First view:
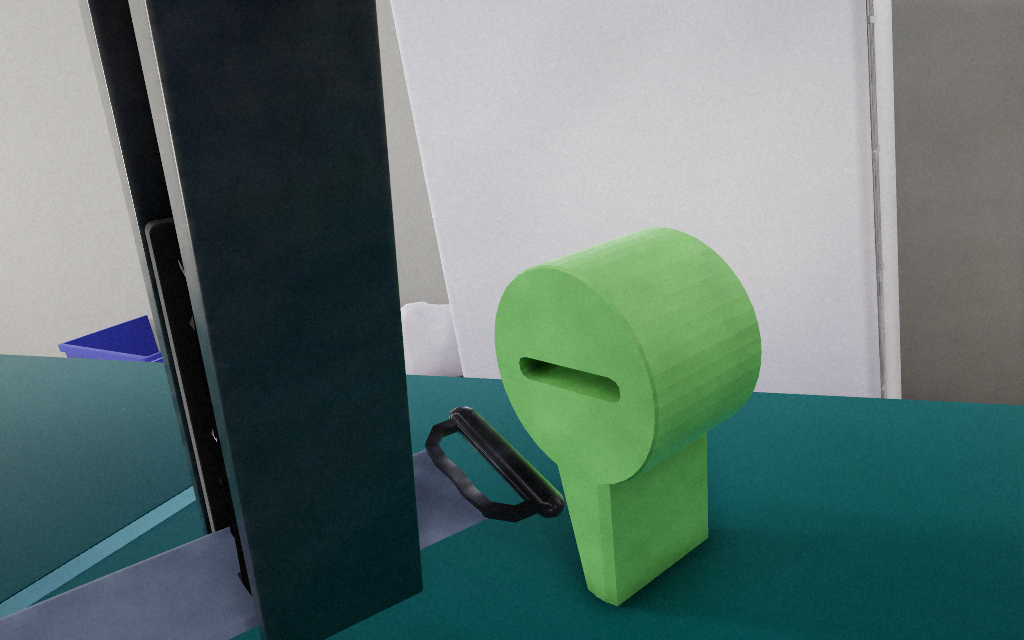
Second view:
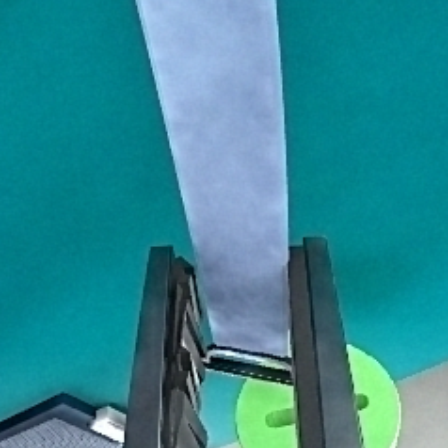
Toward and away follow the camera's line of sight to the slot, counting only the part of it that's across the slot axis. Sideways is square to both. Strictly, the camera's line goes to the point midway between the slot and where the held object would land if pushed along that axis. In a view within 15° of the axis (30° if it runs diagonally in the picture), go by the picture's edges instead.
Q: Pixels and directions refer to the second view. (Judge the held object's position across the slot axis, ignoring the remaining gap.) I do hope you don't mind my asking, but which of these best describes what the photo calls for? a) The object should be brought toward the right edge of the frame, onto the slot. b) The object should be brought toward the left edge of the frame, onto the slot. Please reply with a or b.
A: a

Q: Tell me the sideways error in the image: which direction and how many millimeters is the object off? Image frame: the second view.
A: Left, 14 mm

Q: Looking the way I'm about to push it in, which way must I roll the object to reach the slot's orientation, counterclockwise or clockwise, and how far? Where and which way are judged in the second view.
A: Counterclockwise, 23°.

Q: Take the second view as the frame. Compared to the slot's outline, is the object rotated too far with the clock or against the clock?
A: with

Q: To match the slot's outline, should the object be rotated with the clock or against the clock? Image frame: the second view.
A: against

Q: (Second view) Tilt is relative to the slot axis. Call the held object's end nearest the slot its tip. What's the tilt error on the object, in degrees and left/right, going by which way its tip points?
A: 2° left
